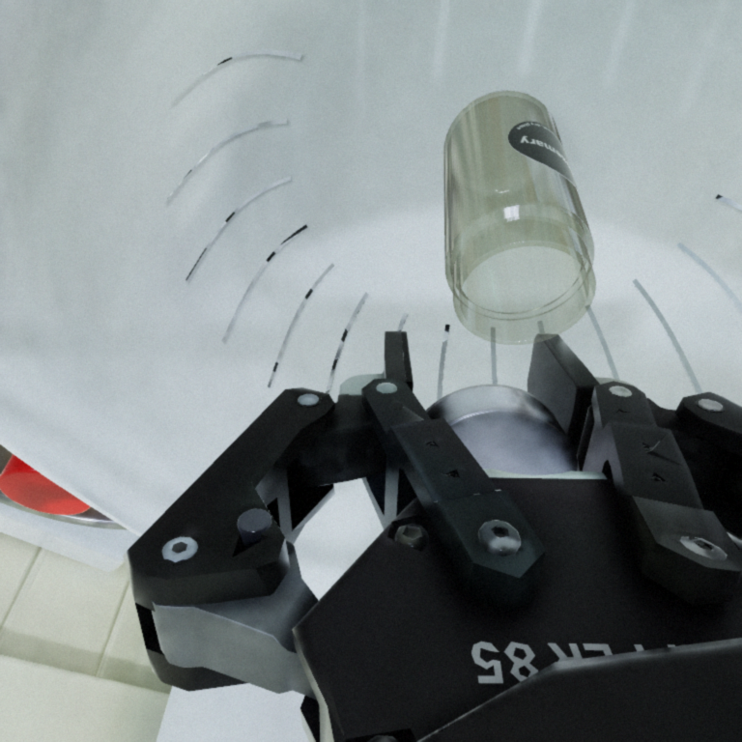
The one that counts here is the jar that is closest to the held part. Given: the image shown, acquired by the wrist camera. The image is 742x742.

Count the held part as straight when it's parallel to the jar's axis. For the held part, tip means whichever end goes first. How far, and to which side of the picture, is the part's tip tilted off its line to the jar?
11° to the left
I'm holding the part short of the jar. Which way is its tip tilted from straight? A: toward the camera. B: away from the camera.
B
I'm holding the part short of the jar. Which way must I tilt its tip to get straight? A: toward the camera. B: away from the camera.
A
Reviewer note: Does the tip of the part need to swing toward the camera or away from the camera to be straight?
The tip needs to swing 24° toward the camera.
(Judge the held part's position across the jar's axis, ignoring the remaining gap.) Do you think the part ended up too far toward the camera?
No
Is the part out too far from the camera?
Yes
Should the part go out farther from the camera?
No
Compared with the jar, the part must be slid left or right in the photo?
Right
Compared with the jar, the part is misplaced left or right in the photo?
Left
